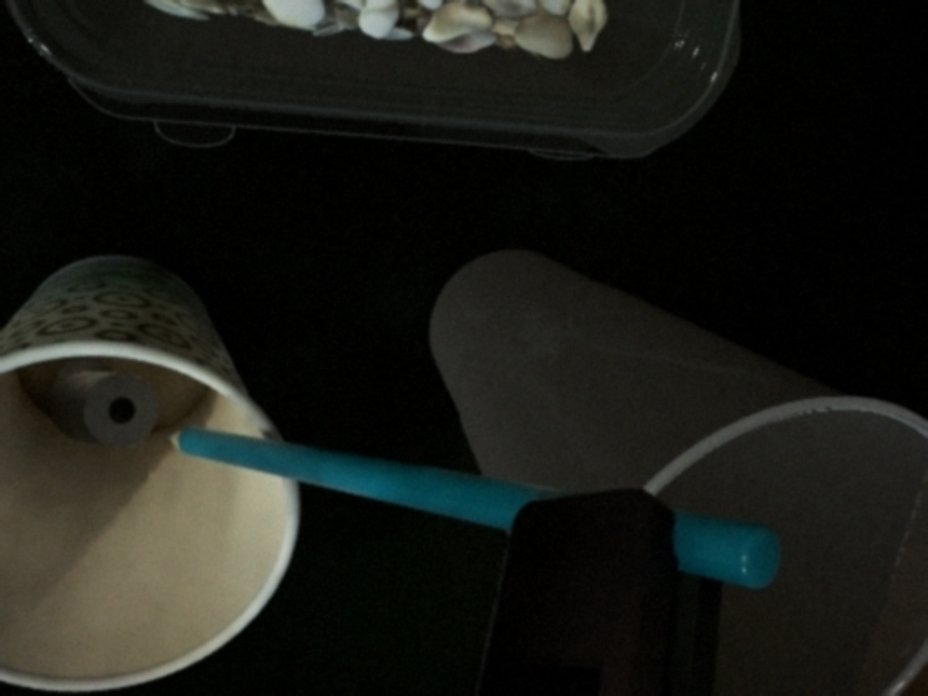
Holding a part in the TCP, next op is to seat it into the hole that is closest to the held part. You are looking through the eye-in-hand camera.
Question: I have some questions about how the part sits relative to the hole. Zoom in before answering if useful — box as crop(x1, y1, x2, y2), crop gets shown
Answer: crop(20, 320, 210, 510)
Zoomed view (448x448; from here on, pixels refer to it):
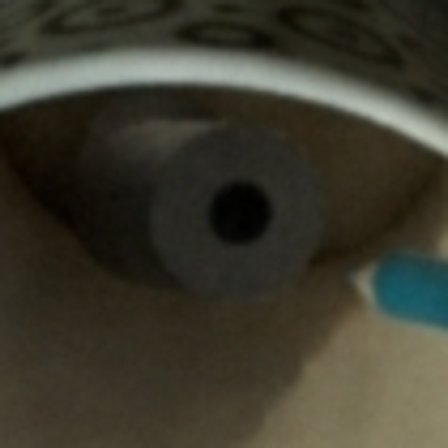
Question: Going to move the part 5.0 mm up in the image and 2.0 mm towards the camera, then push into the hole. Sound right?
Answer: Yes. It's already straight, so go ahead.
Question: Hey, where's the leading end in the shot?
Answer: (353, 274)
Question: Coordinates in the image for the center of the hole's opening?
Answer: (240, 213)
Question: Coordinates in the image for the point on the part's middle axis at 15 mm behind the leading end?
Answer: (406, 285)
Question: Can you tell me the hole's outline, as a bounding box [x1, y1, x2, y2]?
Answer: [208, 181, 271, 245]
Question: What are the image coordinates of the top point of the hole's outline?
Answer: (246, 181)
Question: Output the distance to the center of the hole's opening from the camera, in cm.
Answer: 28.1 cm
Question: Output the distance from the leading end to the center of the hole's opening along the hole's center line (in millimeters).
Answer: 32.8
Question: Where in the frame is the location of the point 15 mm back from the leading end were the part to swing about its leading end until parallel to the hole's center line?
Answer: (408, 283)
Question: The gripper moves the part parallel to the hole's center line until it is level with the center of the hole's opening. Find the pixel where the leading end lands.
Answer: (248, 257)
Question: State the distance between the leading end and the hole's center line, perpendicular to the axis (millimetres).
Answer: 5.4
